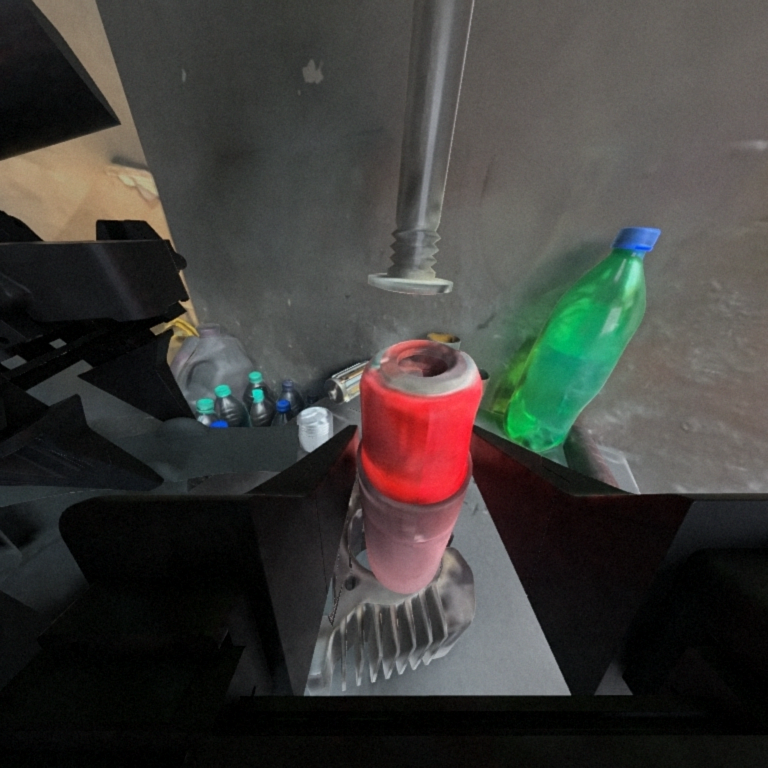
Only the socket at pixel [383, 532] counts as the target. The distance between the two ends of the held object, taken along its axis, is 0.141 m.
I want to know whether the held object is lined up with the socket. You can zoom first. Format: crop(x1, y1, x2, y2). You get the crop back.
crop(170, 240, 600, 670)
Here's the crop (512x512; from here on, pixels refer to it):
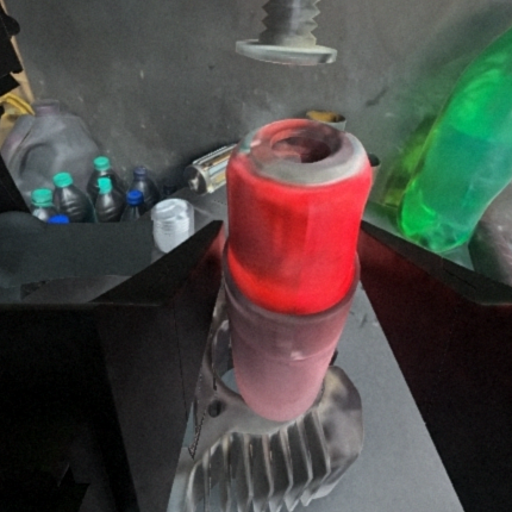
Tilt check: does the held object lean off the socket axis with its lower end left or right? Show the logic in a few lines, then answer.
Lower end at x=277, y=366
50 mm back along its center line: x=282, y=320
If it were straight, that would be at x=291, y=310
The difference has a component of 7.2 px left
At about 2.29 px/mm, that's 7.2 / 2.29 = 3.1 mm
Its rear end leans asin(3.1 / 50) = 4° that way, so its lower end points right
Answer: right
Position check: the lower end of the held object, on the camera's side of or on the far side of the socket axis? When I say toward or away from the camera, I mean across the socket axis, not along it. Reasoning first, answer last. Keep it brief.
Lower end at x=277, y=366, socket at x=254, y=348
Gap along the axis ≈ 4.5 mm
Pushed straight in, it lands at x=276, y=370
Its miss has a component of 14.8 px towards the camera
Scale that way ≈ 1.86 px/mm
Offset = 14.8 / 1.86 = 8.0 mm
Answer: camera's side
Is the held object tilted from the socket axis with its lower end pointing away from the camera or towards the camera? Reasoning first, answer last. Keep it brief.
If it were straight, the held object would be seen about 26° from end-on
It's seen about 20° from end-on
Its rear end leans 26 - 20 = 6° towards the camera, so its lower end points away from the camera
Answer: away
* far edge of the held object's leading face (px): x=284, y=324
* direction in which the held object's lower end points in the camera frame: [0.00, 0.81, 0.59]
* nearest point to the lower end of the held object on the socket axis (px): x=254, y=344
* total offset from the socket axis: 16.7 mm
